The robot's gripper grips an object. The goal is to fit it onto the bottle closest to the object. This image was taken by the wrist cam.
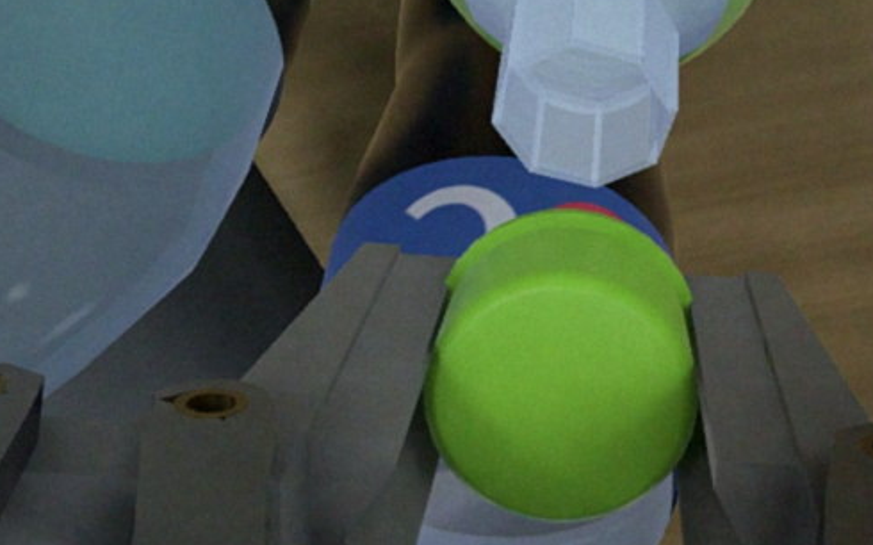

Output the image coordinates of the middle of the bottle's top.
x=584, y=116
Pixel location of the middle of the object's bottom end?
x=566, y=338
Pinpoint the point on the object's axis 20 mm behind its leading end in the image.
x=561, y=396
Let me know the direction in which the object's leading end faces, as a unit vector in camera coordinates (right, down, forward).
[-0.03, -0.34, 0.94]
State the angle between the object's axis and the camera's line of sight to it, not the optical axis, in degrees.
19 degrees
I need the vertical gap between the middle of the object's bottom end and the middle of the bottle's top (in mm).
42 mm
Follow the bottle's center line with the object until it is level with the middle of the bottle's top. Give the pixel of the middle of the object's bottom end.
x=582, y=126
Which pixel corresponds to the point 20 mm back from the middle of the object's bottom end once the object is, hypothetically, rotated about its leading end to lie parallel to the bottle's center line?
x=556, y=466
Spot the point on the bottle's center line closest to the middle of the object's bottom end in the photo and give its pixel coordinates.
x=568, y=329
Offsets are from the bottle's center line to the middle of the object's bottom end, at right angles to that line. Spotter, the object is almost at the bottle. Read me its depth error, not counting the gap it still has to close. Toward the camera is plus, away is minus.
-2 mm
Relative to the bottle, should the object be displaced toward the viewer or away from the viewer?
Toward the viewer
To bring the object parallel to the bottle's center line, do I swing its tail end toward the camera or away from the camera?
away
